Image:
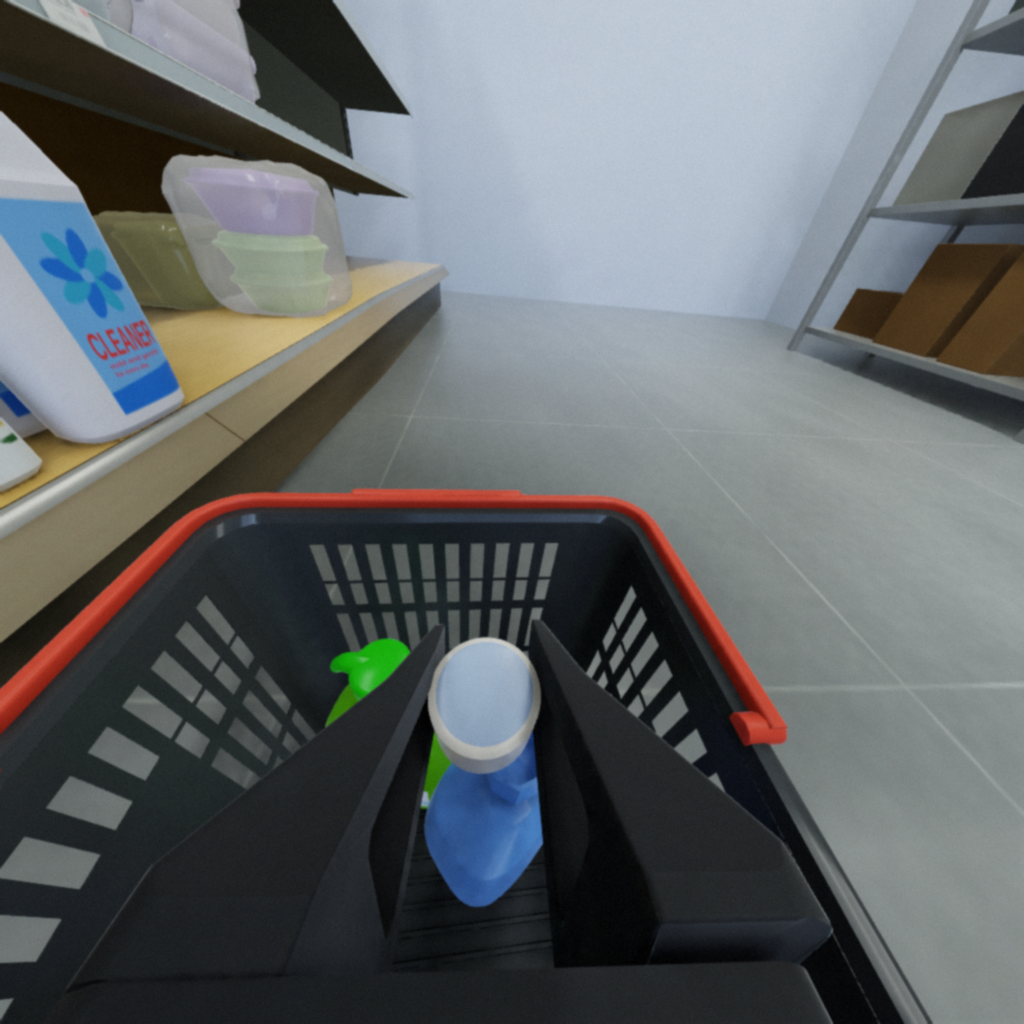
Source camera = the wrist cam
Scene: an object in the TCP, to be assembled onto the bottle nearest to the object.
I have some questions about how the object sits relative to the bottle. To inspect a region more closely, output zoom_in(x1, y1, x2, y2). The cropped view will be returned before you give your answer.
zoom_in(370, 600, 620, 850)
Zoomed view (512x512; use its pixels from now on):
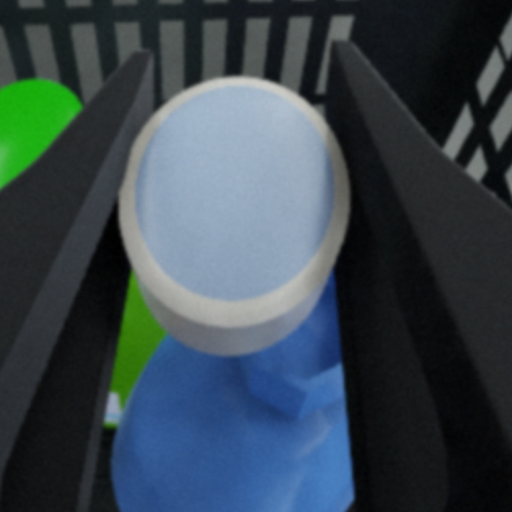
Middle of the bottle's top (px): [305, 301]
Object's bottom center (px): [234, 233]
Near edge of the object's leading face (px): [210, 356]
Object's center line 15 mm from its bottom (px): [235, 199]
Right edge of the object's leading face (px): [332, 253]
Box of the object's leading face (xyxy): [133, 132, 332, 356]
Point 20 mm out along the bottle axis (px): [316, 256]
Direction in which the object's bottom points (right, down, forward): [-0.07, 0.72, 0.69]
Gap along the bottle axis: 24.9 mm
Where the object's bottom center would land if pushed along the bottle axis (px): [231, 292]
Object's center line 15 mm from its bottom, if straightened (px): [237, 188]
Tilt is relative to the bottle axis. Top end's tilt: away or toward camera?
toward
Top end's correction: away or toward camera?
away
